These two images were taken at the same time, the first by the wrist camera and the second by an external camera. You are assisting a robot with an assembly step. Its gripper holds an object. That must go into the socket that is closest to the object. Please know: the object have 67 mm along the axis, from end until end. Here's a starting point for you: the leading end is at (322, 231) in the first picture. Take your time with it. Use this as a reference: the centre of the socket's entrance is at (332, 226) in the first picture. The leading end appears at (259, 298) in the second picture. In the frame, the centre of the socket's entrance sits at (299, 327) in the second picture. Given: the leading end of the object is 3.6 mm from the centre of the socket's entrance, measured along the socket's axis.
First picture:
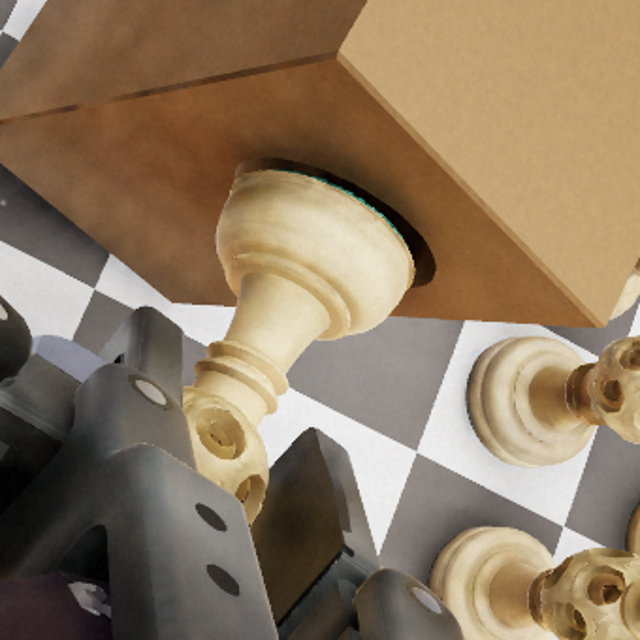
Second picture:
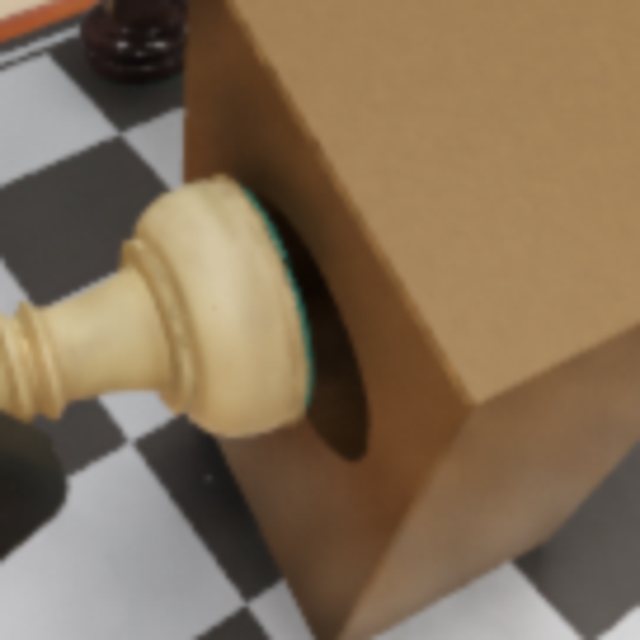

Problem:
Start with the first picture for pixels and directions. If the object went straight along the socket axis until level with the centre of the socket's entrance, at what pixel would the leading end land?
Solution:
(334, 211)
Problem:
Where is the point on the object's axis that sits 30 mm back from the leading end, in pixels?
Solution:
(228, 402)
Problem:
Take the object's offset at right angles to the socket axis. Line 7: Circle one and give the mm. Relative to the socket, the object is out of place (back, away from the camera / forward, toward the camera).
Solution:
Forward, toward the camera, 5 mm
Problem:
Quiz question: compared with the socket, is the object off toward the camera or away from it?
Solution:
Toward it
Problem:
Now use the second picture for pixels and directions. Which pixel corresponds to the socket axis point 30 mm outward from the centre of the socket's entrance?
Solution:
(44, 438)
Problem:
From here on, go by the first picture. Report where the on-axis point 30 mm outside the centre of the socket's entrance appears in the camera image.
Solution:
(236, 397)
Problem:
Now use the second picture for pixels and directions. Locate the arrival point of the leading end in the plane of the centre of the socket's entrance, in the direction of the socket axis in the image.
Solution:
(287, 286)
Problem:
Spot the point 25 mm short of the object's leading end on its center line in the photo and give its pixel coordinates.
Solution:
(37, 368)
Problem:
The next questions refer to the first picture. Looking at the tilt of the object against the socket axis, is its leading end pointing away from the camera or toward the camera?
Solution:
Away
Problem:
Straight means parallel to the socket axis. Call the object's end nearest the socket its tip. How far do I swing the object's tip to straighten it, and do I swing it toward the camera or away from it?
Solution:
6.4°, toward the camera
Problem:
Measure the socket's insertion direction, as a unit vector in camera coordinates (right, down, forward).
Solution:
[0.49, -0.83, 0.26]
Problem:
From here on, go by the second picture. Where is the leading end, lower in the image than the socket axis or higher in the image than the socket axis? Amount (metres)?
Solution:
Higher, 0.005 m
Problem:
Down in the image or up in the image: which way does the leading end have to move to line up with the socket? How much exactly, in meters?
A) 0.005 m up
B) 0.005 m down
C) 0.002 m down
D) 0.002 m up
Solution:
B
